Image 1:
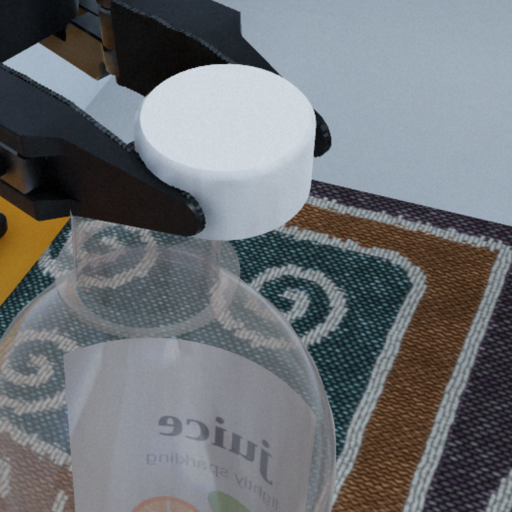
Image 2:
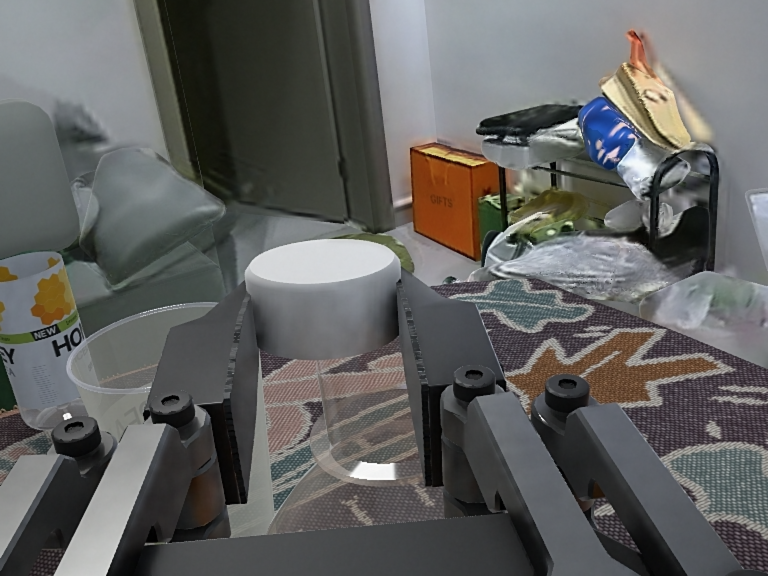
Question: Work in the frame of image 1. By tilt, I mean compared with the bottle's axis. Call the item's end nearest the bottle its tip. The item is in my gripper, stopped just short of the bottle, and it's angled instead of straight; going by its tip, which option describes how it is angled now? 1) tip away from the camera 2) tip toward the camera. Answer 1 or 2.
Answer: 1
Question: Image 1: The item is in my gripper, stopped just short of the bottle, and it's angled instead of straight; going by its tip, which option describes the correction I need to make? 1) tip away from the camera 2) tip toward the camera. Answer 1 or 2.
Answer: 2
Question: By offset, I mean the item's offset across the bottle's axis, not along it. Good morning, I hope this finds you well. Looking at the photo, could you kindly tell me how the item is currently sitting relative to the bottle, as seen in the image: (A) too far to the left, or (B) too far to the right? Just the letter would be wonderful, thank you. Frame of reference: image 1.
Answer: B
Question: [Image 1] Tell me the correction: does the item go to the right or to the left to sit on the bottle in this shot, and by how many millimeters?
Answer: To the left, 15 millimeters
